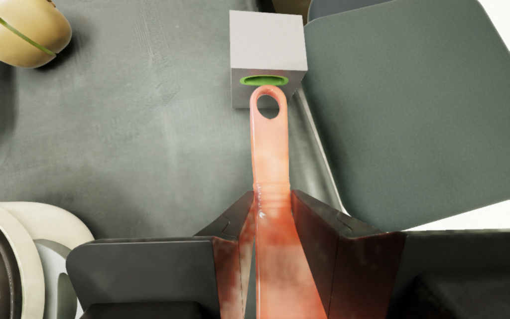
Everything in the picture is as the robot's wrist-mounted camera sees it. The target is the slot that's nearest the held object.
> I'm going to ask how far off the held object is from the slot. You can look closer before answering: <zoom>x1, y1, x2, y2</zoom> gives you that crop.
<zoom>130, 30, 320, 220</zoom>
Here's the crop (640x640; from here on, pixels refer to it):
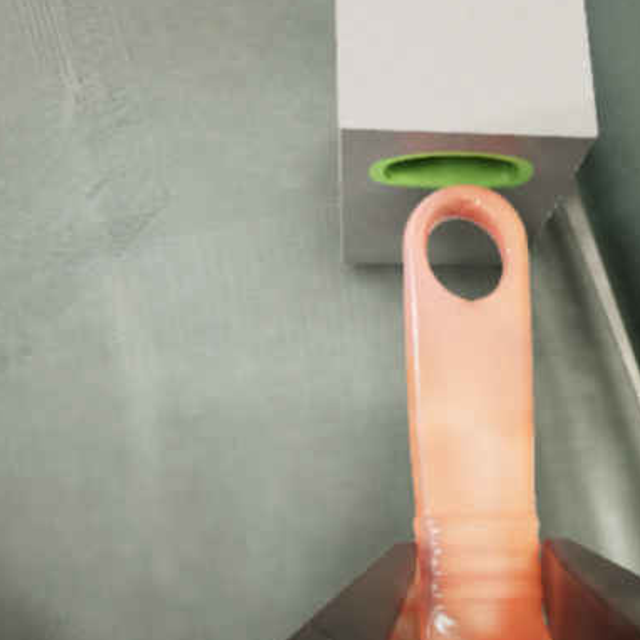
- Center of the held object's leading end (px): (462, 191)
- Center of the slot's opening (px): (452, 171)
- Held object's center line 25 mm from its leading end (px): (471, 309)
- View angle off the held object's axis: 56.5°
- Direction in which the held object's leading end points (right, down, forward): [-0.05, -0.97, 0.22]
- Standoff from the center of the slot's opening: 2 mm
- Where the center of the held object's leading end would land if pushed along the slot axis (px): (462, 181)
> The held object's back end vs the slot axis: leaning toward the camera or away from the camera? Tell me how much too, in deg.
2.1° toward
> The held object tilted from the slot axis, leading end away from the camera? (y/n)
Yes
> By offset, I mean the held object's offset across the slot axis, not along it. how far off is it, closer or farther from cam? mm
farther, 4 mm
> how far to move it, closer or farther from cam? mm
closer, 4 mm
